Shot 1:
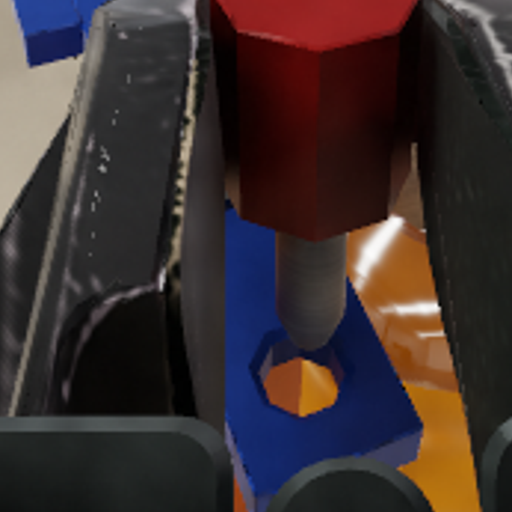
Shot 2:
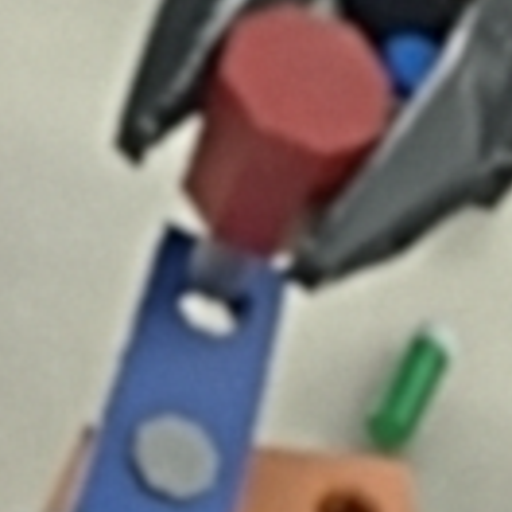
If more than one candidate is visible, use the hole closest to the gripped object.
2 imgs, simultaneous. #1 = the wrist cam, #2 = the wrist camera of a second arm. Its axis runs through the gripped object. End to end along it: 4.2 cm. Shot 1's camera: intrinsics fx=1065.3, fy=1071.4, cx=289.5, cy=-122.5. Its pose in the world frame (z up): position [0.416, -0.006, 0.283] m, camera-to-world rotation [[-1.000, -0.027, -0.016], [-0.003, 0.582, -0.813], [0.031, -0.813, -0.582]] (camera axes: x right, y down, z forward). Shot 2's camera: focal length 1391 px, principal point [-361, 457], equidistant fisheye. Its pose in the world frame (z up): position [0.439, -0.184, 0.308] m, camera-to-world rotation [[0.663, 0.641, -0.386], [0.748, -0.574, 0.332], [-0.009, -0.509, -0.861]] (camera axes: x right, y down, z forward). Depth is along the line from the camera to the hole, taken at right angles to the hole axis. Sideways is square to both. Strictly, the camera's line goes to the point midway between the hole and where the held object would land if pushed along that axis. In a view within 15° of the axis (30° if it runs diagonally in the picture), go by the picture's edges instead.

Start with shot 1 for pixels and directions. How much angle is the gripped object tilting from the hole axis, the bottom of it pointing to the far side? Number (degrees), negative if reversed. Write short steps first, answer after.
If it were straight, the gripped object would be seen about 31° from end-on
It's seen about 41° from end-on
Its back end leans 41 - 31 = 10° to the far side, so its bottom points to the near side
So: -10
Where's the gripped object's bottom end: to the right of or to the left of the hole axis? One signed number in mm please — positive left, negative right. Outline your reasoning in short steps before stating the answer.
Bottom at [309, 334], hole at [302, 368]
Gap along the axis ≈ 2.7 mm
Pushed straight in, it lands at [308, 349]
Its miss has a component of 4.7 px right
Scale that way ≈ 9.67 px/mm
Offset = 4.7 / 9.67 = 0.5 mm
So: -0.5
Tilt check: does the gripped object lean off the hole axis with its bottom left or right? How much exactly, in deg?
right, 2°
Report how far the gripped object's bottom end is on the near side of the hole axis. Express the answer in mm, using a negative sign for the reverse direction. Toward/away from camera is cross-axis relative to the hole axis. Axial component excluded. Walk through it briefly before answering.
Shot 1: bottom at [309, 334], hole at [302, 368]
Shot 2: bottom at [209, 291], hole at [215, 298]
Let g be the gap along the axis, d the offset away from shot 1's camera, and s the offset to the right in shot 1
s ≈ 0.5 mm
In shot 1 it looks 3.2 mm out along the axis: 0.5 g + 0.87 d = 3.2
In shot 2 it looks 0.5 mm out along the axis: 0.68 g - 0.7 d + 0.22 s = 0.5
Solving: g = 2.7 mm, d = 2.1 mm
So: -2.1
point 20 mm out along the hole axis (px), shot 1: [310, 249]
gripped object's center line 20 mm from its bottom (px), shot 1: [312, 184]
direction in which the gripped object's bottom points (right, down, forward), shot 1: [-0.01, 0.90, 0.44]
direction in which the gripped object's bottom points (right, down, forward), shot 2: [0.11, 0.39, 0.91]
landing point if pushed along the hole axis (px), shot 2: [202, 304]
